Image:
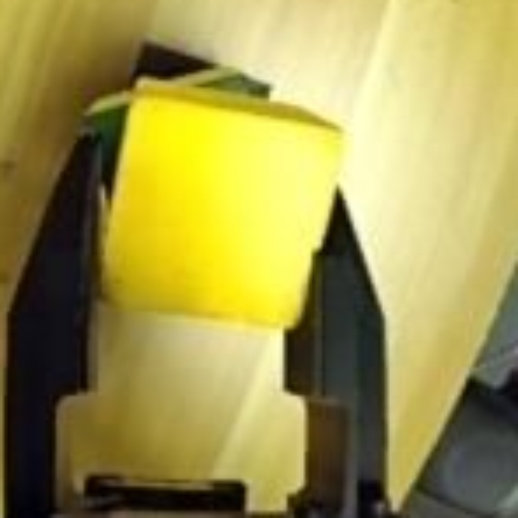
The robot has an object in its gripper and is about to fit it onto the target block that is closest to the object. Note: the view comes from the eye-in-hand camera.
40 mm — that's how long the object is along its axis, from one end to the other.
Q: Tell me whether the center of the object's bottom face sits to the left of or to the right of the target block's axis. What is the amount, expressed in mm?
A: 4.2 mm right
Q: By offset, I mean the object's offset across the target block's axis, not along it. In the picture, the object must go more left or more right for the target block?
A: More left
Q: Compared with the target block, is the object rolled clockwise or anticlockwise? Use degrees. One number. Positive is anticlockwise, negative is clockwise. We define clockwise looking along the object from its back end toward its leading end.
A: -26
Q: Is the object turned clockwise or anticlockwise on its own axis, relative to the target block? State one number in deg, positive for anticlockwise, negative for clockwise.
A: -26
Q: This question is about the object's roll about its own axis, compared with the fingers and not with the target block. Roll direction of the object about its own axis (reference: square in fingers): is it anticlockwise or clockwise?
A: Clockwise
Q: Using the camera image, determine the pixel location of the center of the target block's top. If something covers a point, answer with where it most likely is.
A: (186, 174)
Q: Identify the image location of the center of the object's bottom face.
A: (204, 172)
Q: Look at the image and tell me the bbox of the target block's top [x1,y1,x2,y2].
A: [81, 70, 287, 273]
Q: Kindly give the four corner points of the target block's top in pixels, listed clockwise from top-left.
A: (81, 115), (247, 70), (287, 230), (128, 273)
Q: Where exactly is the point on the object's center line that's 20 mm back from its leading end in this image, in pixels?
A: (211, 192)
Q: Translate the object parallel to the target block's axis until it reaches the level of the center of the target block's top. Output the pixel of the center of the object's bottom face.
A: (204, 172)
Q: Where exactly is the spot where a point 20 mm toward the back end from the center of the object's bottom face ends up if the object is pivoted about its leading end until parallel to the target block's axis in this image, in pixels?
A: (211, 191)
